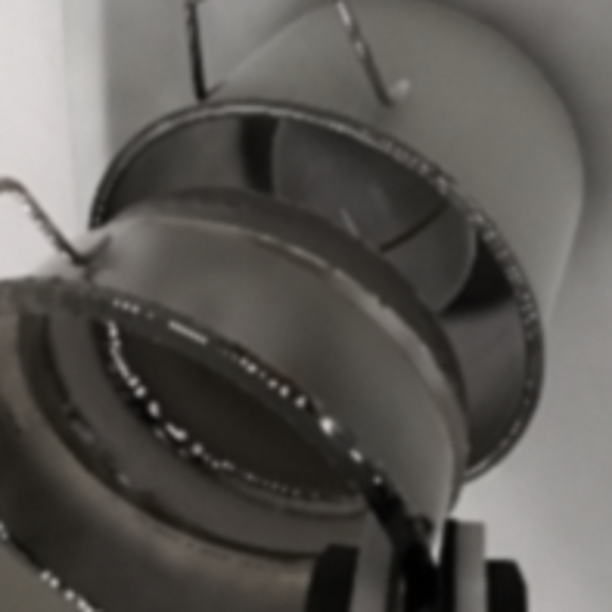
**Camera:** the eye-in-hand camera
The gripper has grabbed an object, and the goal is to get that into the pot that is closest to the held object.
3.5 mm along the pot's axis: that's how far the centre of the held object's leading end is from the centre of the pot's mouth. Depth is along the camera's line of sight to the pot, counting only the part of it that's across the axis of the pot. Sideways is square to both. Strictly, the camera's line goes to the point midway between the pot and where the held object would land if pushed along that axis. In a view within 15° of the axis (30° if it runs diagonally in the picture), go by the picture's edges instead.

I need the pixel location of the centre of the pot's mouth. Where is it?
(296, 329)
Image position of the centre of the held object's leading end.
(269, 362)
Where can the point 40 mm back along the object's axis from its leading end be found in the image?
(173, 509)
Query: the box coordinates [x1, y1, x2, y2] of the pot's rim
[100, 118, 526, 493]
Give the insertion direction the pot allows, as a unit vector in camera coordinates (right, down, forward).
[0.33, -0.61, 0.72]
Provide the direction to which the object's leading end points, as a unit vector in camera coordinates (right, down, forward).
[0.34, -0.61, 0.72]
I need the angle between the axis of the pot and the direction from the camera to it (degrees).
46 degrees
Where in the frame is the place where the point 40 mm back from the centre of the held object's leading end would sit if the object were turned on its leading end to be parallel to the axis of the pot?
(176, 510)
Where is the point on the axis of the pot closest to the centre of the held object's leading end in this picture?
(289, 340)
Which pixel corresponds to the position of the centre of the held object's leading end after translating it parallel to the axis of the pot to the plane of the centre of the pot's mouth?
(276, 351)
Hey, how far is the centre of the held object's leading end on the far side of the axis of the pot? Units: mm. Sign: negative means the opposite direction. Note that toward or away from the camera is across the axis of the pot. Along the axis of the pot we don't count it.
+8
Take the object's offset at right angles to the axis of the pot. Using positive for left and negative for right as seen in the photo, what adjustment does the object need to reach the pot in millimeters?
-1 mm
